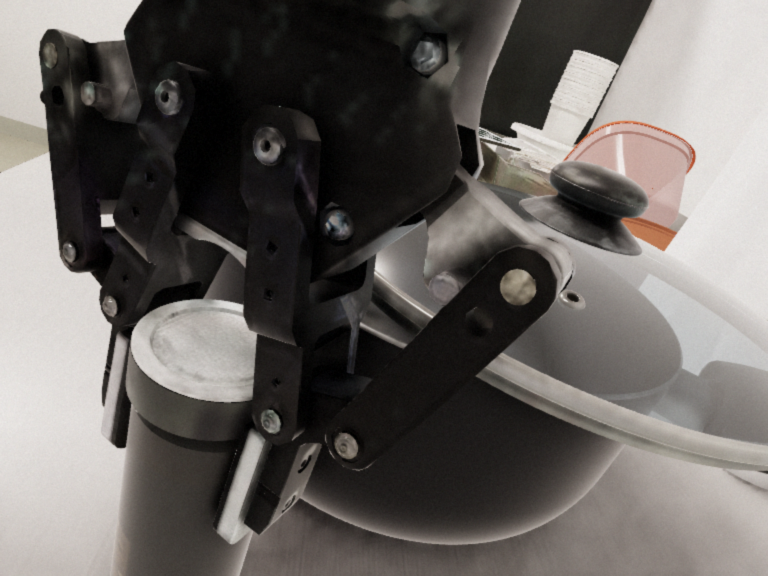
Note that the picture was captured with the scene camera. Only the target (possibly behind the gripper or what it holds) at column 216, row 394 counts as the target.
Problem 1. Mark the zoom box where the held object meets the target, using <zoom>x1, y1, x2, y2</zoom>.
<zoom>20, 270, 300, 550</zoom>
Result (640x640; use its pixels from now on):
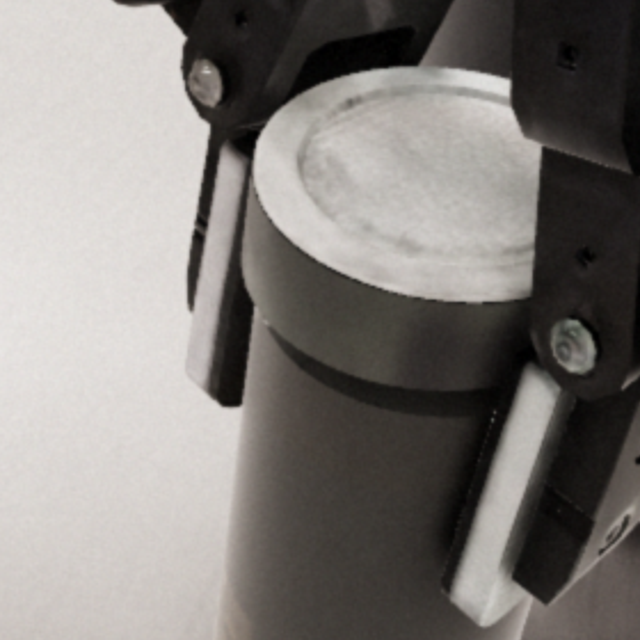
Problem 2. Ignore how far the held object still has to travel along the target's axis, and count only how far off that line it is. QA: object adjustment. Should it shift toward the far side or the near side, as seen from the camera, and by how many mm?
Far side, 1.1 mm
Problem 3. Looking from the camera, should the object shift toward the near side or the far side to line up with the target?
Far side
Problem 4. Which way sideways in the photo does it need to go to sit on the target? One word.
right
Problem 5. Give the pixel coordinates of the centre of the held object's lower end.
(440, 256)
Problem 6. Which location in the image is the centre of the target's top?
(448, 285)
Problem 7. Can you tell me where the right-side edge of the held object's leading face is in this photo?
(617, 283)
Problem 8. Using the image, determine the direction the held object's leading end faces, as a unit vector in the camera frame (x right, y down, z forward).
[-0.32, 0.84, 0.43]
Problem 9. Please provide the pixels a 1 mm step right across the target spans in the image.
8.8
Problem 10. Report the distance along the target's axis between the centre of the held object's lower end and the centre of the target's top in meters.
0.0052 m
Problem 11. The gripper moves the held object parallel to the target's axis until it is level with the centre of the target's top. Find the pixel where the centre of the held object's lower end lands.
(433, 289)
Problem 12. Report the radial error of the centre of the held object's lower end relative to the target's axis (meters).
0.0019 m
